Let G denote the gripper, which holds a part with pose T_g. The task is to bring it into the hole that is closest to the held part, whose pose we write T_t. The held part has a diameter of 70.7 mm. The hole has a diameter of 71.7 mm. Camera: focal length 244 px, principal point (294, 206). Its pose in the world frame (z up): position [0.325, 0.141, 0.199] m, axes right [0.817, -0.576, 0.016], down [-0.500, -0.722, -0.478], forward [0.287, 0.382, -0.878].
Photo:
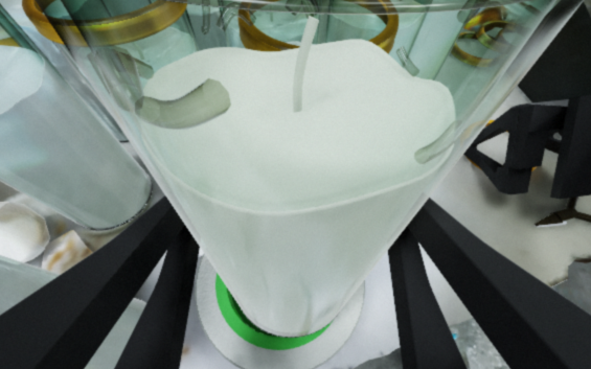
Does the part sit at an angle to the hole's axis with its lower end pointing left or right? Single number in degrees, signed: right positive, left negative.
-1

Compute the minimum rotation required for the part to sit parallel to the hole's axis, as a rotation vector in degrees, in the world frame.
[5, -4, 0]

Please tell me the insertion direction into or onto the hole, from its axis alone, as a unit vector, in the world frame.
[0.00, 0.00, -1.00]

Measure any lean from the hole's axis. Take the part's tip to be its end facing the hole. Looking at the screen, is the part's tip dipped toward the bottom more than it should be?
Yes

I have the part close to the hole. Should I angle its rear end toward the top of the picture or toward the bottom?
Bottom

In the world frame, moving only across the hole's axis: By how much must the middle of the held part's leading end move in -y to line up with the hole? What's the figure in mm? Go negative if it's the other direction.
-5.4
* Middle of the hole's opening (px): (280, 275)
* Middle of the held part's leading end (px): (291, 273)
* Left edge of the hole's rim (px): (226, 275)
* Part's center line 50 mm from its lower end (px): (293, 234)

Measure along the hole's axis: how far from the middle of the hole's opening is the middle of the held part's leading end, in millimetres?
Hard to tell from nearly end-on: about 3 to 21 mm. A side view would help.
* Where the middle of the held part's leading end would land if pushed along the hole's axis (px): (291, 278)
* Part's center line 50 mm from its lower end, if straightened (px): (292, 245)
